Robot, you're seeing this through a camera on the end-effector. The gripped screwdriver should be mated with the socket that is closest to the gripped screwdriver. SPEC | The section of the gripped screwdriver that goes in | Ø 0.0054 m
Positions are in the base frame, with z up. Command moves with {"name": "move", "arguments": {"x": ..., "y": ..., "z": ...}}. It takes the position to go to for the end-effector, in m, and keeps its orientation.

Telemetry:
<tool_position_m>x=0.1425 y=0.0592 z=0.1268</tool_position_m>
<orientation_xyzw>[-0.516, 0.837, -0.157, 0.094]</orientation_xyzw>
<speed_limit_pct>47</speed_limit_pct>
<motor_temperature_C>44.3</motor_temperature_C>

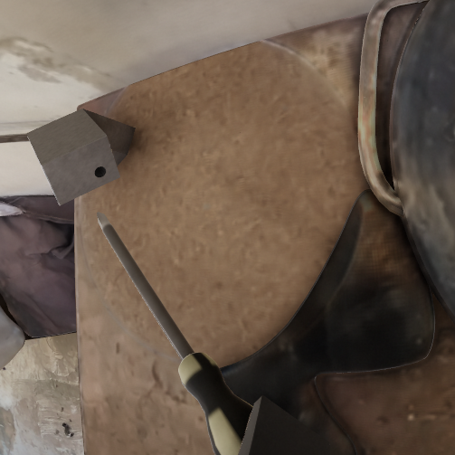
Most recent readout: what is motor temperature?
44.3 C
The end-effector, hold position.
{"name": "move", "arguments": {"x": 0.1425, "y": 0.0592, "z": 0.1268}}
